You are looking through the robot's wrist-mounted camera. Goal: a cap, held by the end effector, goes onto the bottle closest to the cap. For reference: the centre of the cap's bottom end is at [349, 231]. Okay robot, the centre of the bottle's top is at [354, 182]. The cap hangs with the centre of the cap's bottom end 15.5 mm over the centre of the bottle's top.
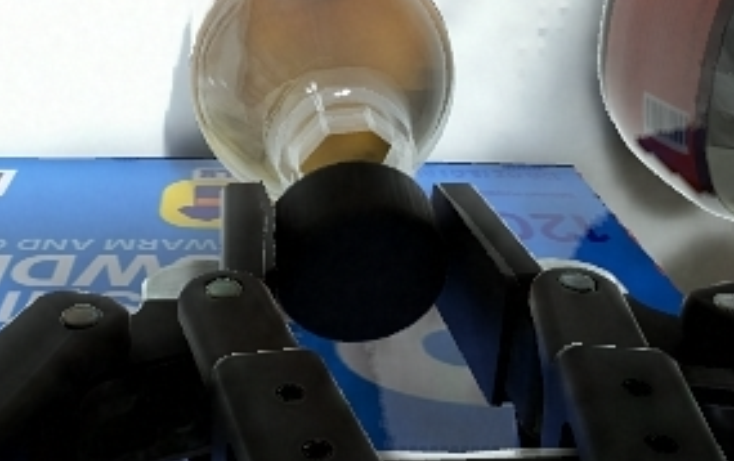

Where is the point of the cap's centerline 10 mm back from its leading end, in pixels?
[359, 267]
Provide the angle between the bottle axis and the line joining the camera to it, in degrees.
24°
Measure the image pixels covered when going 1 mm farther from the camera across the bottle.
4.8
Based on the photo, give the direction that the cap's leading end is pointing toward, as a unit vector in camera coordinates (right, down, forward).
[-0.06, -0.48, 0.87]
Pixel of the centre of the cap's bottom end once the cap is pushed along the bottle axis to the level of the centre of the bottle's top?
[340, 195]
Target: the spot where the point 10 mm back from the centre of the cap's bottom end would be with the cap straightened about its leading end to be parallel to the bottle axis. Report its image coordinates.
[356, 258]
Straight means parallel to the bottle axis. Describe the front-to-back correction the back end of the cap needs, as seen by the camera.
Leaning toward the camera
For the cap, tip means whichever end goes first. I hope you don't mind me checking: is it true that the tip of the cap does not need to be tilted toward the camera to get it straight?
Yes
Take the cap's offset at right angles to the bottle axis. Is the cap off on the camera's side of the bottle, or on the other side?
the other side
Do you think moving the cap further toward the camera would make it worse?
No
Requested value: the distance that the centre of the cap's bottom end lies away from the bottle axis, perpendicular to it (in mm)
4 mm
